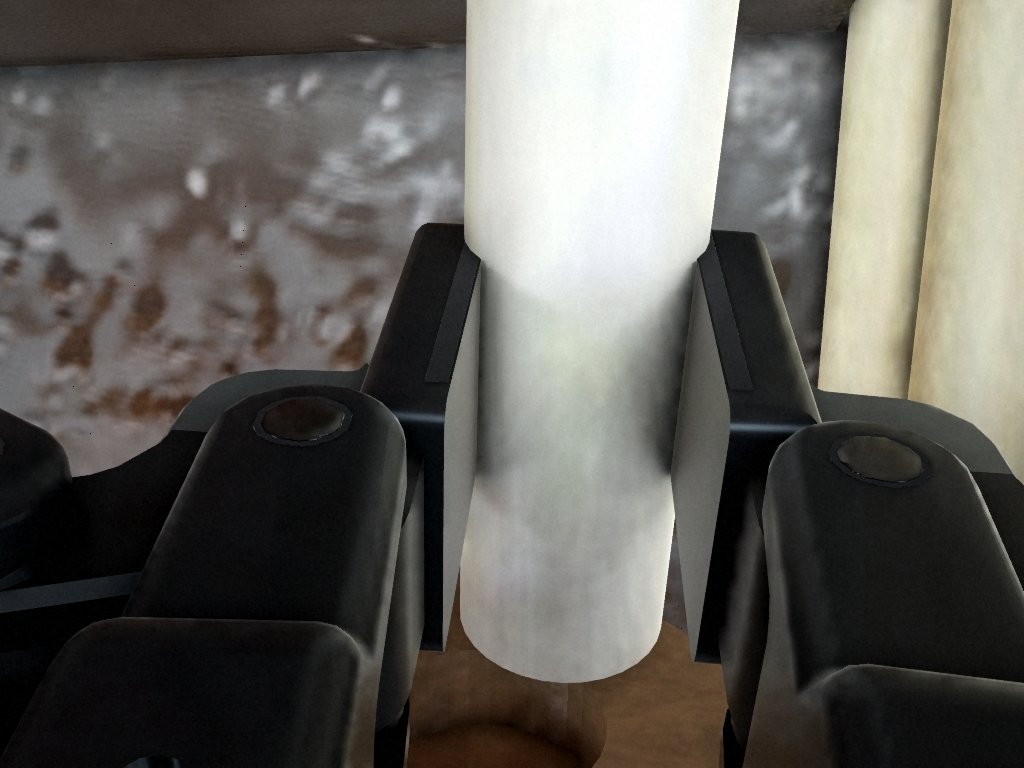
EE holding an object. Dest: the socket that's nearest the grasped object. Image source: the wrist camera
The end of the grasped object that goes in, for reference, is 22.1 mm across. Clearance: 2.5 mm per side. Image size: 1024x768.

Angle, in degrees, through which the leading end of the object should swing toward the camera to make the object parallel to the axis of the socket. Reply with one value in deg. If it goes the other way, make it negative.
+7

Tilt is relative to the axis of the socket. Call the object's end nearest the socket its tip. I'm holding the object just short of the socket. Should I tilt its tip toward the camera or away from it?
Toward the camera.

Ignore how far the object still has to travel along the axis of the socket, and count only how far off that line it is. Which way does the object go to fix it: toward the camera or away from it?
Toward the camera, 2.5 mm.

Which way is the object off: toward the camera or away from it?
Away from the camera, 2.5 mm.

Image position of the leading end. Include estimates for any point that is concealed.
[560, 614]

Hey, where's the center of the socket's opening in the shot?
[486, 720]

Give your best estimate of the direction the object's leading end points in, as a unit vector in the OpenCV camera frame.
[-0.03, 0.88, 0.47]

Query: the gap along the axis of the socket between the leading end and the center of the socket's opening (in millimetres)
12.7

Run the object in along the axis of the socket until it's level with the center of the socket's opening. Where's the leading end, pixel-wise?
[555, 709]

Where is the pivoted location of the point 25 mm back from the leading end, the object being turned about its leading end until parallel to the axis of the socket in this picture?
[571, 405]
